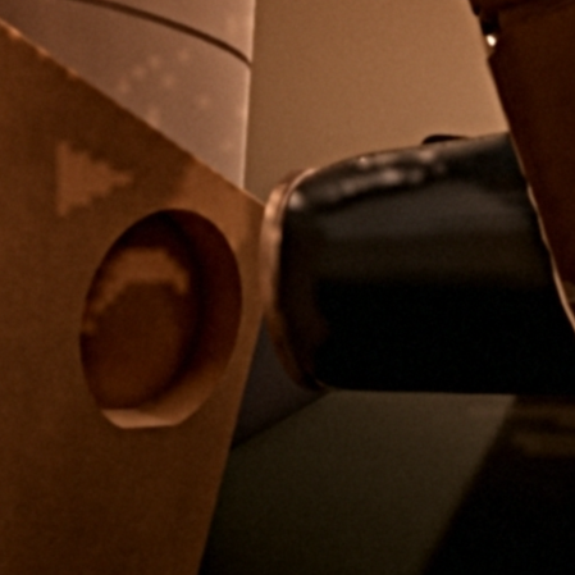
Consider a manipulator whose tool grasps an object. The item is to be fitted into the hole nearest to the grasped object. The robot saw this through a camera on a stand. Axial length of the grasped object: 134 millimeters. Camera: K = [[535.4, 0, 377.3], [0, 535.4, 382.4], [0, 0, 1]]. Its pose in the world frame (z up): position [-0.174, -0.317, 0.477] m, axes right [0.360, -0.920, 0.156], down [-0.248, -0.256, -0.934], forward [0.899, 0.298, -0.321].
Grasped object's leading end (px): [319, 285]
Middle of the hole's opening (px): [175, 324]
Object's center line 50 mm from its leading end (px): [543, 271]
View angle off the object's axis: 63°
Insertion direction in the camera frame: [-0.92, -0.26, 0.30]
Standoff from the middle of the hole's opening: 34.1 mm
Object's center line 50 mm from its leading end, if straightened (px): [535, 334]
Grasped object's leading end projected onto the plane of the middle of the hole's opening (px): [199, 257]

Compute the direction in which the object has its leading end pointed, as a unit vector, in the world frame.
[-0.01, 0.97, -0.25]

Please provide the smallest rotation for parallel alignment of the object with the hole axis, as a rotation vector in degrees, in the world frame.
[14, 0, -1]

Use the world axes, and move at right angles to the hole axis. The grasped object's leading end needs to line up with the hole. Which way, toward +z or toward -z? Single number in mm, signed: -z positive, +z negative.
16.2

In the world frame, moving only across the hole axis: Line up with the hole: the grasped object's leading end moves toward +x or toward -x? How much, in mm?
-x, 7.8 mm

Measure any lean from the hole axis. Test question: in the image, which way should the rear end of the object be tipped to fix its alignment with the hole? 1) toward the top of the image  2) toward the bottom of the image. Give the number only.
2

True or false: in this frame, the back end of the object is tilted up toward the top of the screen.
True

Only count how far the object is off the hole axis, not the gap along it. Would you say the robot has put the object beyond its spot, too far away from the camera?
Yes

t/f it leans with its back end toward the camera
true

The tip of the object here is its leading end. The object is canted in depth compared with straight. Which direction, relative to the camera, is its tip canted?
Away from the camera

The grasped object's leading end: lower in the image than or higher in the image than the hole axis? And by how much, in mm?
Higher, 17.6 mm
